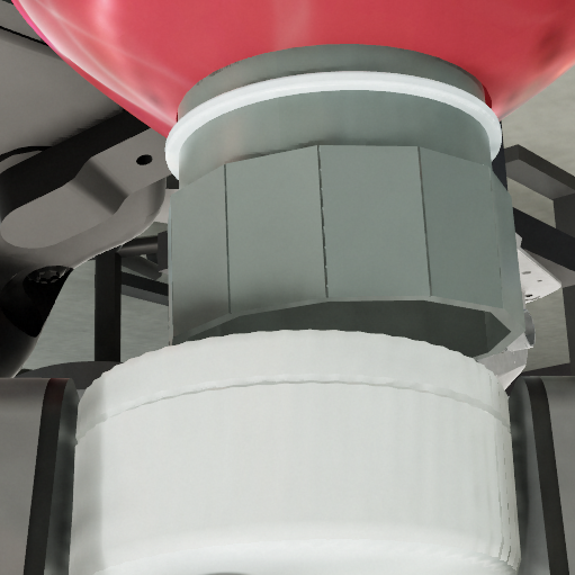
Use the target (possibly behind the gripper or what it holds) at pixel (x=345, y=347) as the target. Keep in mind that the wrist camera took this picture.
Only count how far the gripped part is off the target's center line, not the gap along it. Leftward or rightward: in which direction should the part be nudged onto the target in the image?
Rightward

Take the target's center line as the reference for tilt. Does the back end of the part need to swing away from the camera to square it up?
Yes
